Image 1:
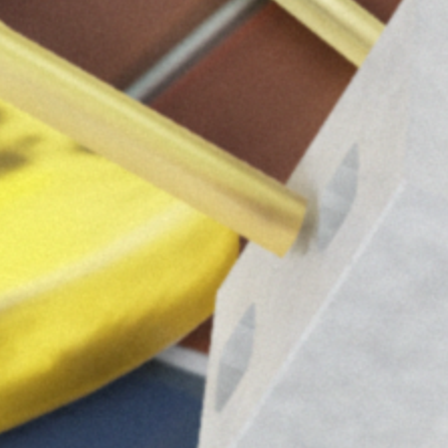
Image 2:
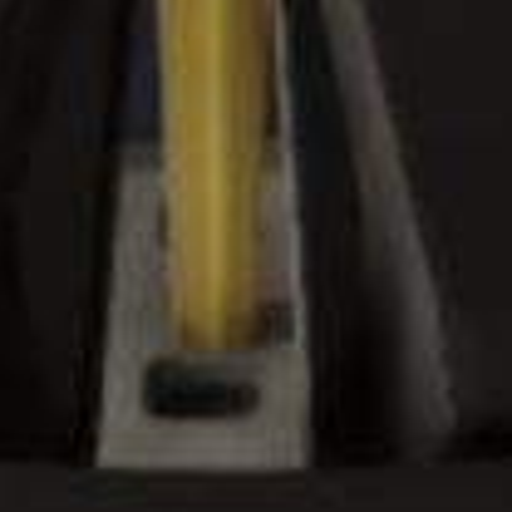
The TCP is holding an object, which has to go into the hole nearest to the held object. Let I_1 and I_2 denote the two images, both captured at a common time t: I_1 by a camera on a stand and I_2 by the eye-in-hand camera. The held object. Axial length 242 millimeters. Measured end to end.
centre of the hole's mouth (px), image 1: (338, 198)
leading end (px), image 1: (294, 228)
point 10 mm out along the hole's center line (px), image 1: (262, 162)
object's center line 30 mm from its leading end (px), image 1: (73, 102)
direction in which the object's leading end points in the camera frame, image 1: [0.87, 0.48, 0.13]
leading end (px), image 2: (213, 333)
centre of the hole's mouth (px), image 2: (201, 386)
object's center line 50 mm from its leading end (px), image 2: (211, 150)
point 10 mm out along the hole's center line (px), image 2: (191, 356)
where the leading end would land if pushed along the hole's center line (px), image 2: (214, 339)
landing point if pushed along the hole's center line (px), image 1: (310, 235)
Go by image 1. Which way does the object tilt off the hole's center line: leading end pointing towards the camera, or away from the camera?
towards
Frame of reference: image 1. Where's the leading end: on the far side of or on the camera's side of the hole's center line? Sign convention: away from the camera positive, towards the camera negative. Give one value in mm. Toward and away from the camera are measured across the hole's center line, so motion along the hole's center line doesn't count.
5
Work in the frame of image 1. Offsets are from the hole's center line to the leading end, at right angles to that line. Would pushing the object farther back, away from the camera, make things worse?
Yes
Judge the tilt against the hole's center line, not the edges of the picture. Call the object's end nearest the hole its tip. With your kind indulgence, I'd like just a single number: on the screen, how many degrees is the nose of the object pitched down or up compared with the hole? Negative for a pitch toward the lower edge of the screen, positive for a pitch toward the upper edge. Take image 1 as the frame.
-5°
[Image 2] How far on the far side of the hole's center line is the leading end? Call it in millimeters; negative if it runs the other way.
6
